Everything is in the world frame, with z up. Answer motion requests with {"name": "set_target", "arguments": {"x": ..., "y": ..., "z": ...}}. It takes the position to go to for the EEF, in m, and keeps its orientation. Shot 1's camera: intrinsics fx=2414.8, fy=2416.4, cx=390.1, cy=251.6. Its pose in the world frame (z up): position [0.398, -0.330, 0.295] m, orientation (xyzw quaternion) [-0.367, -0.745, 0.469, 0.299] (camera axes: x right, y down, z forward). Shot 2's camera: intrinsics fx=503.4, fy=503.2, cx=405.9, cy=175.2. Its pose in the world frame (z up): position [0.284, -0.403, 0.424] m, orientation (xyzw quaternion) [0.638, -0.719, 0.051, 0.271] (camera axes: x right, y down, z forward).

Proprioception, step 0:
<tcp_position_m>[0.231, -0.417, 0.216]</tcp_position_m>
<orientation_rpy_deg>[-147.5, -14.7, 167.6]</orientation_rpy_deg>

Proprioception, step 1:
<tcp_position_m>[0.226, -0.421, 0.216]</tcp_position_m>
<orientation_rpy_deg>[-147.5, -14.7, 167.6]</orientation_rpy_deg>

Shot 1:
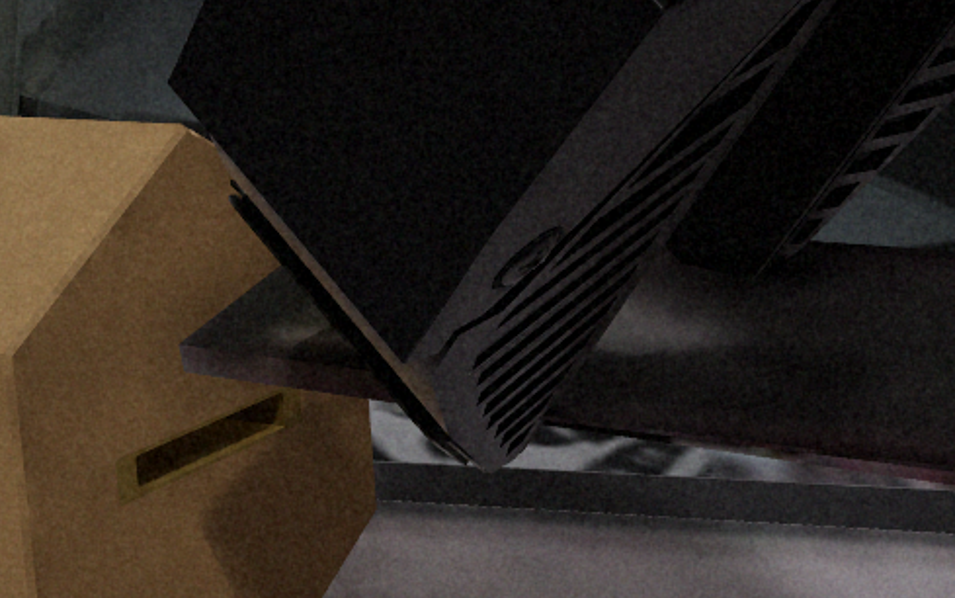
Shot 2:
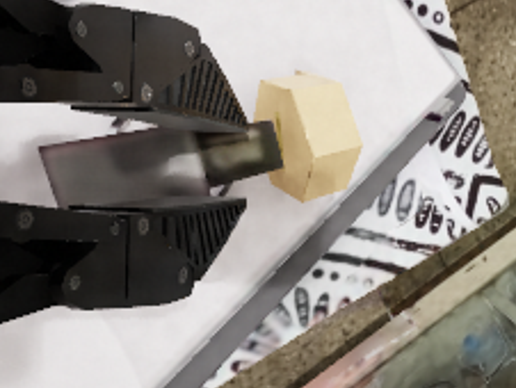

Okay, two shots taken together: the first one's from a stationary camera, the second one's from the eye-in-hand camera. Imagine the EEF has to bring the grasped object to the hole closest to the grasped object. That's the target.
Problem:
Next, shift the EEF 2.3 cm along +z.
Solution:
{"name": "set_target", "arguments": {"x": 0.226, "y": -0.421, "z": 0.239}}
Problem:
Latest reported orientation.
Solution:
[-147.5, -14.7, 167.6]
